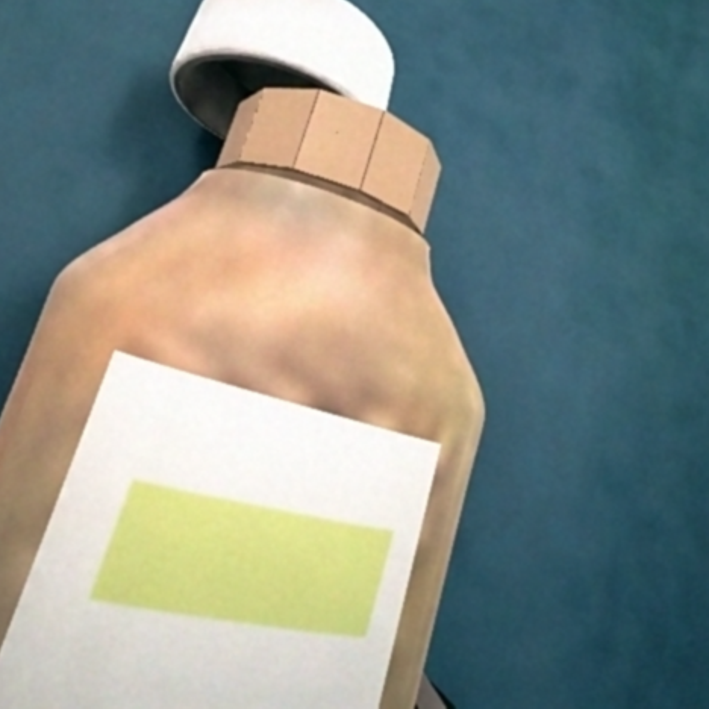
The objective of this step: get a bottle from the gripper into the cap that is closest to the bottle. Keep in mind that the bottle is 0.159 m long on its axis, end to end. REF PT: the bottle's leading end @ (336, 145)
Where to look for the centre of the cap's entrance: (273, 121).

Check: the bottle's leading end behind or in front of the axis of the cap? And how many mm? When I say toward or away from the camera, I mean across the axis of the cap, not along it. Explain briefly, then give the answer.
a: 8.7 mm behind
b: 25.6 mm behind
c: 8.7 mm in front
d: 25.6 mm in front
Leading end at (336, 145), cap at (273, 121)
Gap along the axis ≈ 4.8 mm
Pushed straight in, it lands at (343, 120)
Its miss has a component of 21.6 px toward the viewer
Scale that way ≈ 2.47 px/mm
Offset = 21.6 / 2.47 = 8.7 mm
=> c

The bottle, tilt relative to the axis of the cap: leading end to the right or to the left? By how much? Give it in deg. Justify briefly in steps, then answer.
Leading end at (336, 145)
50 mm back along its center line: (241, 438)
If it were straight, that would be at (249, 446)
The difference has a component of 8.4 px to the left
At about 6.63 px/mm, that's 8.4 / 6.63 = 1.3 mm
Its rear end leans asin(1.3 / 50) = 1° that way, so its leading end points to the right
=> right, 1°

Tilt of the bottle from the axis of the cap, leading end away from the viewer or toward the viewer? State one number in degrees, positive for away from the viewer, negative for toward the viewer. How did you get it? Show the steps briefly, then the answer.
Leading end at (336, 145)
50 mm back along its center line: (241, 438)
If it were straight, that would be at (249, 446)
The difference has a component of 4.3 px away from the viewer
At about 1.7 px/mm, that's 4.3 / 1.7 = 2.5 mm
Its rear end leans asin(2.5 / 50) = 3° that way, so its leading end points toward the viewer
=> -3
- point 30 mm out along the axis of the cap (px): (224, 268)
